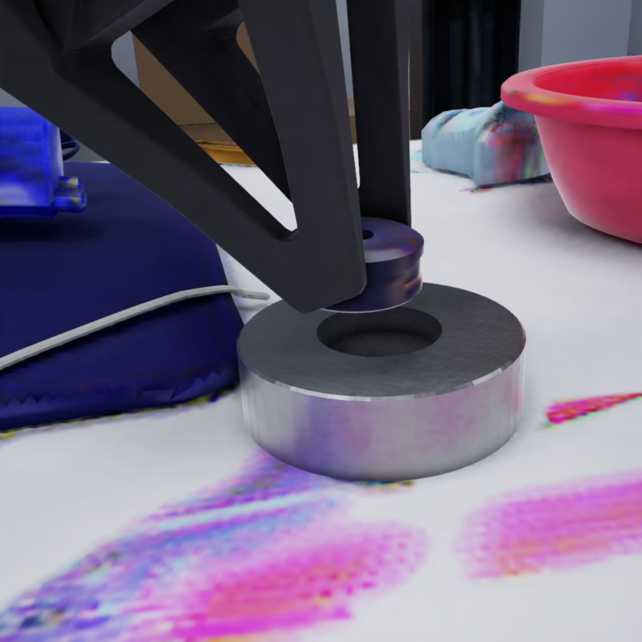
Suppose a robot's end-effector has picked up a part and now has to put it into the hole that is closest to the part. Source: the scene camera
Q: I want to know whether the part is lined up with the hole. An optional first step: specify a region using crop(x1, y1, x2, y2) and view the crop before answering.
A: crop(180, 180, 540, 540)
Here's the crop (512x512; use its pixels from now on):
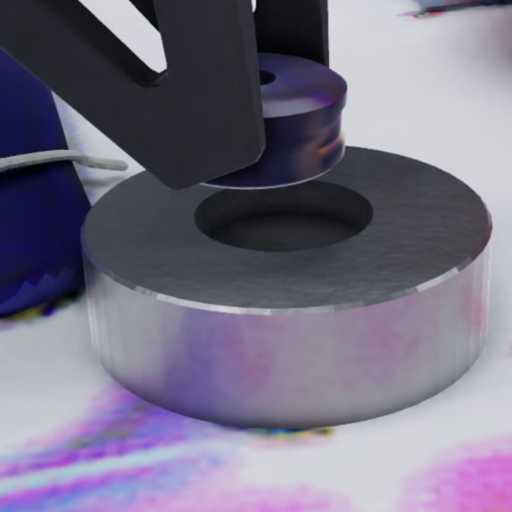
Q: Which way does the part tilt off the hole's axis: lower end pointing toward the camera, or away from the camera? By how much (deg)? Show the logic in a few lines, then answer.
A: If it were straight, the part would be seen about 69° from end-on
It's seen about 68° from end-on
Its top leans 69 - 68 = 1° toward the camera, so its lower end points away from the camera
Final answer: 1 deg away
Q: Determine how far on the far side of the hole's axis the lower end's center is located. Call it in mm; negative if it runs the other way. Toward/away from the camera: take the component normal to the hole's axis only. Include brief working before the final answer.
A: Lower end at x=247, y=153, hole at x=283, y=212
Gap along the axis ≈ 14.7 mm
Pushed straight in, it lands at x=251, y=246
Its miss has a component of 32.5 px toward the camera
Scale that way ≈ 2.72 px/mm
Offset = 32.5 / 2.72 = 11.9 mm
Final answer: -11.9
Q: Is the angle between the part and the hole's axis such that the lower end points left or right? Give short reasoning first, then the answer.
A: Lower end at x=247, y=153
10 mm back along its center line: x=247, y=87
If it were straight, that would be at x=244, y=86
The difference has a component of 3.1 px right
At about 7.15 px/mm, that's 3.1 / 7.15 = 0.4 mm
Its top leans asin(0.4 / 10) = 2° that way, so its lower end points left
Final answer: left
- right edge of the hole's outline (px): x=373, y=209
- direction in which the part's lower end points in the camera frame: [0.01, 0.91, 0.41]
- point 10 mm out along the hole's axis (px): x=281, y=153
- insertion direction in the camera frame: [0.06, 0.92, 0.39]
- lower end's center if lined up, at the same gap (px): x=280, y=124
